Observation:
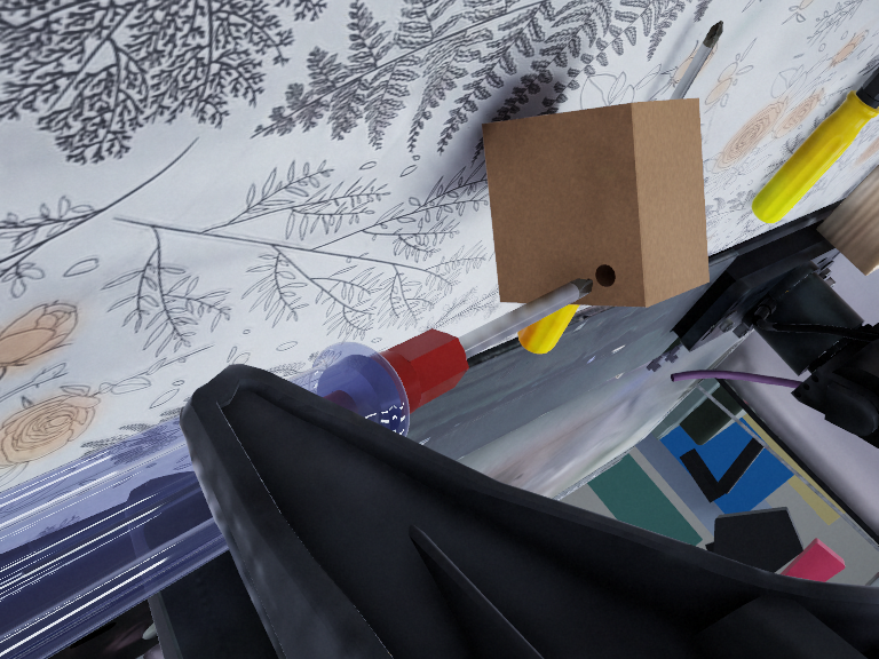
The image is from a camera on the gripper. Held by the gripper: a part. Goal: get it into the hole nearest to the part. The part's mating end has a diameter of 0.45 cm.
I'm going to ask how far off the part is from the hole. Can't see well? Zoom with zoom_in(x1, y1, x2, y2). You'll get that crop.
zoom_in(490, 200, 640, 350)
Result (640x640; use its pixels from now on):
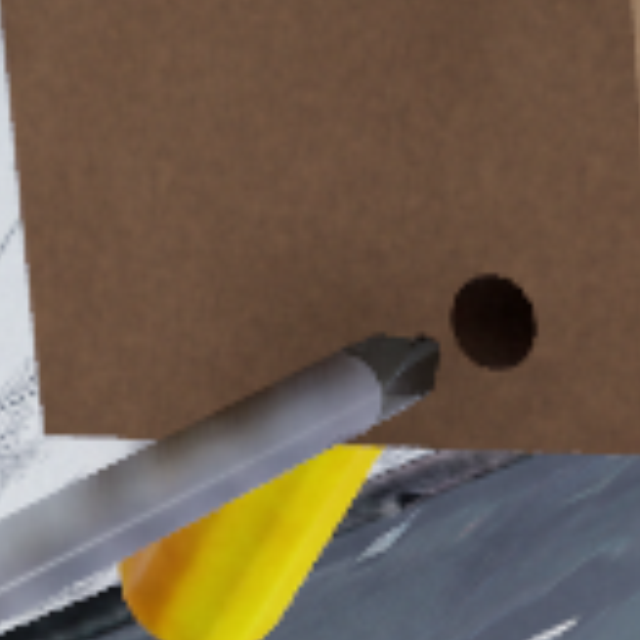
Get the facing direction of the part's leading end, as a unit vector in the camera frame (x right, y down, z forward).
[0.61, -0.29, 0.74]
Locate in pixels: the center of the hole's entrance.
(493, 322)
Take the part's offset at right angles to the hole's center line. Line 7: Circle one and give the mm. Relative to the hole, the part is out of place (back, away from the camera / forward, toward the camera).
Forward, toward the camera, 1.9 mm
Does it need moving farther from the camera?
Yes.
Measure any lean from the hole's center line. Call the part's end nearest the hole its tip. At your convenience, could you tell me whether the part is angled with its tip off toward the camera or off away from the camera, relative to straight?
Away
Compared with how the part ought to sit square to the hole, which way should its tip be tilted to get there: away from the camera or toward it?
Toward it
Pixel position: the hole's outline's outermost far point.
(453, 335)
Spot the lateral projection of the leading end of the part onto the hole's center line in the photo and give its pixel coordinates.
(404, 352)
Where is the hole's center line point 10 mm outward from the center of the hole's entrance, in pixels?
(399, 353)
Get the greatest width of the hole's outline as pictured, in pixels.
98 px
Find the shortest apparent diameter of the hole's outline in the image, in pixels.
83 px
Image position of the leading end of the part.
(432, 348)
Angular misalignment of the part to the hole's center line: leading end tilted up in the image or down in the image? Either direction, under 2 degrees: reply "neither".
up
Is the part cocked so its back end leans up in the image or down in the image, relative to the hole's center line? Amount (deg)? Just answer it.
down, 5 degrees
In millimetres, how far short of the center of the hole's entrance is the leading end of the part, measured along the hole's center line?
9.5 mm
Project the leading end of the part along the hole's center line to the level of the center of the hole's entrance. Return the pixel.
(521, 319)
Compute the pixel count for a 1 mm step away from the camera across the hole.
14.7
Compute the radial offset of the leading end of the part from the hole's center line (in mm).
1.9 mm
